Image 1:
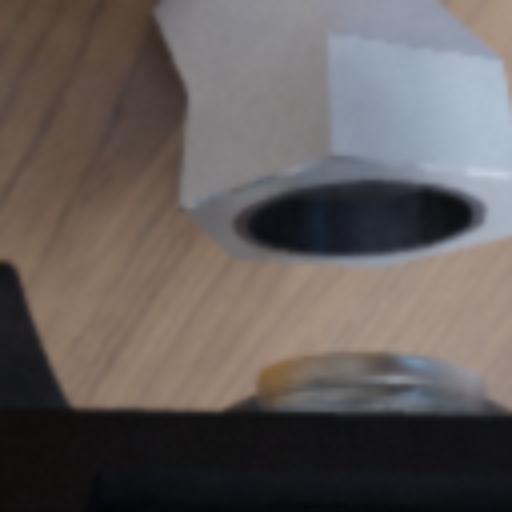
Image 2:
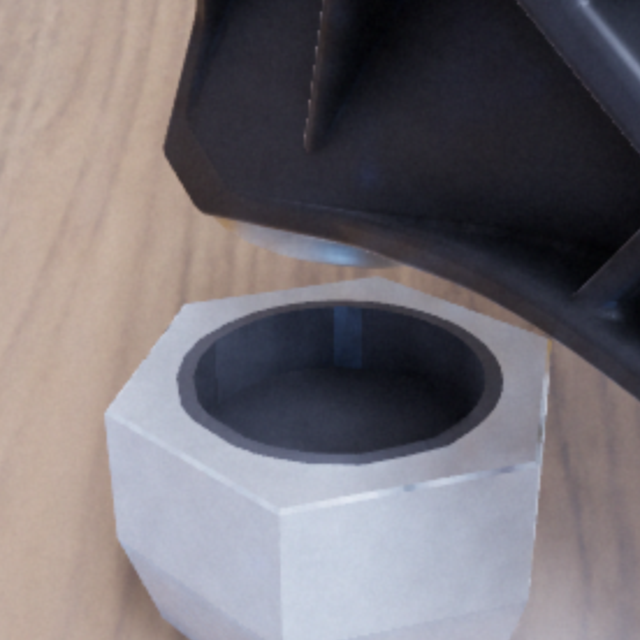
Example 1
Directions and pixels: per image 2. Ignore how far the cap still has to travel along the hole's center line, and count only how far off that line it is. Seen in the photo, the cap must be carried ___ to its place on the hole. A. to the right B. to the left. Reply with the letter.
B
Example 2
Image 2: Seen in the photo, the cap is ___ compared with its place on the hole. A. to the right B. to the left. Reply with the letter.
A
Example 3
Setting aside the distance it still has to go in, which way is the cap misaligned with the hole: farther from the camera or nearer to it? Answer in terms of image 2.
Nearer
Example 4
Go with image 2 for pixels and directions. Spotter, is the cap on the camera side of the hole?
Yes
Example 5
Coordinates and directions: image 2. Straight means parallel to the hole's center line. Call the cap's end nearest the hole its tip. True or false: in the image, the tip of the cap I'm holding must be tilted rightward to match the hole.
True
